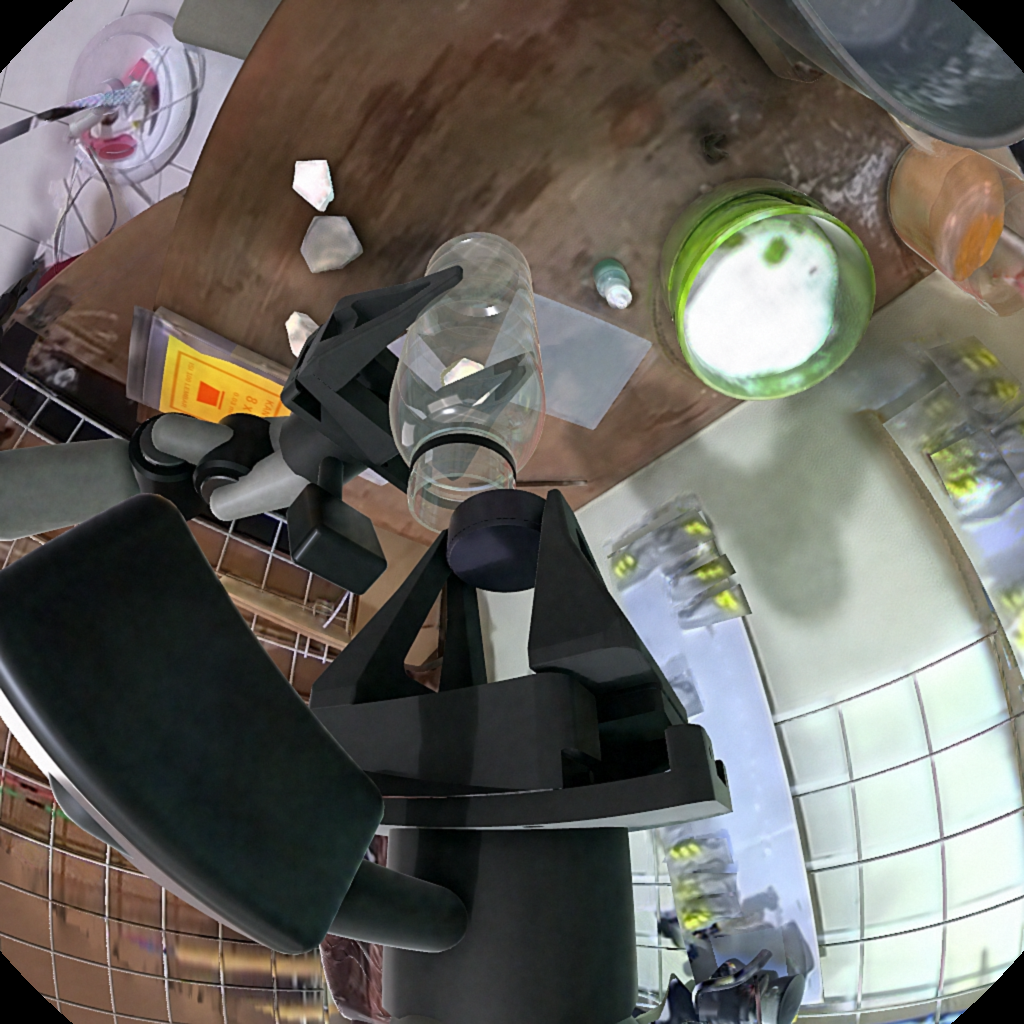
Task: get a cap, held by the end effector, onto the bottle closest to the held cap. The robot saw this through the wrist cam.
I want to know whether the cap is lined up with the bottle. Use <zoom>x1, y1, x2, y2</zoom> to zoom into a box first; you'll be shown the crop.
<zoom>290, 380, 620, 710</zoom>
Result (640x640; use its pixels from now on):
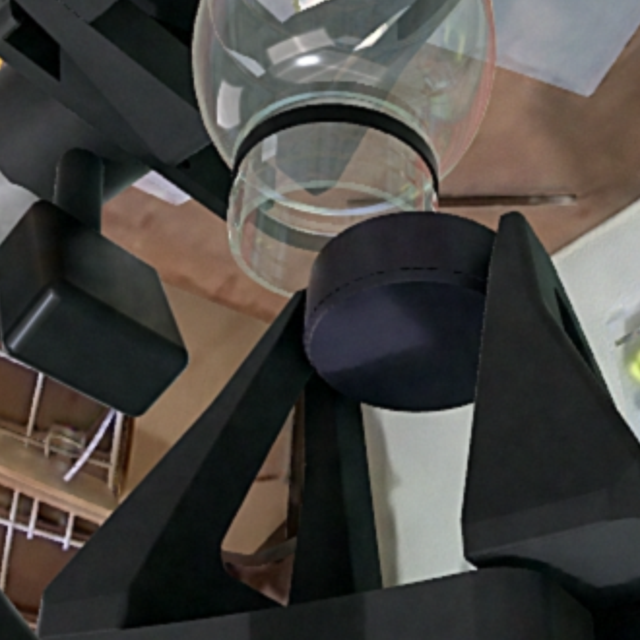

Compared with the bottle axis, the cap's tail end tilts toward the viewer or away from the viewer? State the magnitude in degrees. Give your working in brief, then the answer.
Leading end at (417, 289)
10 mm back along its center line: (418, 334)
If it were straight, that would be at (418, 338)
The difference has a component of 3.8 px toward the viewer
At about 3.05 px/mm, that's 3.8 / 3.05 = 1.2 mm
Its tail end leans asin(1.2 / 10) = 7° that way, so its leading end points away from the viewer
Answer: Toward, 7°

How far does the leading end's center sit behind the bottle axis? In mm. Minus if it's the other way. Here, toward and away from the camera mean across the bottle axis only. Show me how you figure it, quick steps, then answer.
Leading end at (417, 289), bottle at (331, 248)
Gap along the axis ≈ 6.2 mm
Pushed straight on, it lands at (417, 260)
Its miss has a component of 9.8 px away from the viewer
Scale that way ≈ 3.31 px/mm
Offset = 9.8 / 3.31 = 3.0 mm
Answer: 3.0
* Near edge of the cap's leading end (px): (424, 210)
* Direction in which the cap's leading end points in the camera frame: [-0.02, -0.73, 0.68]
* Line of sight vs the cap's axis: 49°
